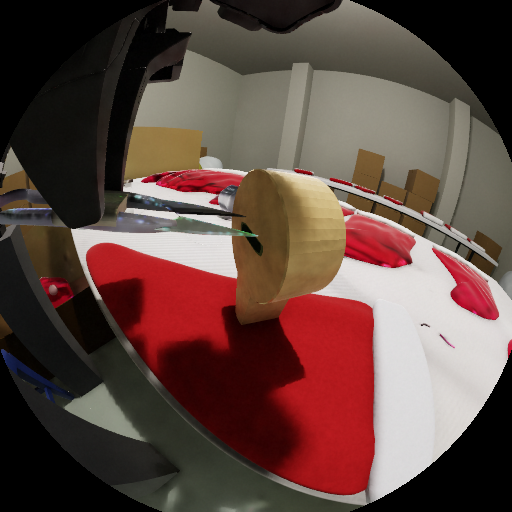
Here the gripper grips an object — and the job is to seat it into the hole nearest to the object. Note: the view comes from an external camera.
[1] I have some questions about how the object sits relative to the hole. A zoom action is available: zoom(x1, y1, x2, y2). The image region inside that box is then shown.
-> zoom(80, 60, 360, 340)
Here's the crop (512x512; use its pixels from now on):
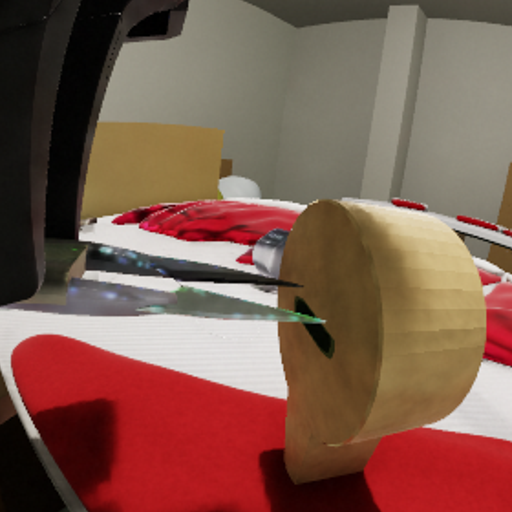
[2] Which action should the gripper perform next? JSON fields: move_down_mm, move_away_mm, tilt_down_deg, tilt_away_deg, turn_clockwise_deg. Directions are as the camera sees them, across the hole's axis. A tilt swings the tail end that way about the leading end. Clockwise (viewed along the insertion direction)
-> {"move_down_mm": 4.3, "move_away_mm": 6.8, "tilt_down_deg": 9, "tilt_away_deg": 8, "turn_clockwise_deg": 0}
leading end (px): (318, 304)
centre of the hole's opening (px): (311, 323)
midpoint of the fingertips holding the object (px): (34, 272)
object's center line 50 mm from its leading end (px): (66, 272)
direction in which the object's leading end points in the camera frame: [0.84, 0.06, 0.53]
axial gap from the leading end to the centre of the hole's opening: 0.9 mm
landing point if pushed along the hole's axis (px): (322, 303)
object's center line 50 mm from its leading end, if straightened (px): (73, 320)
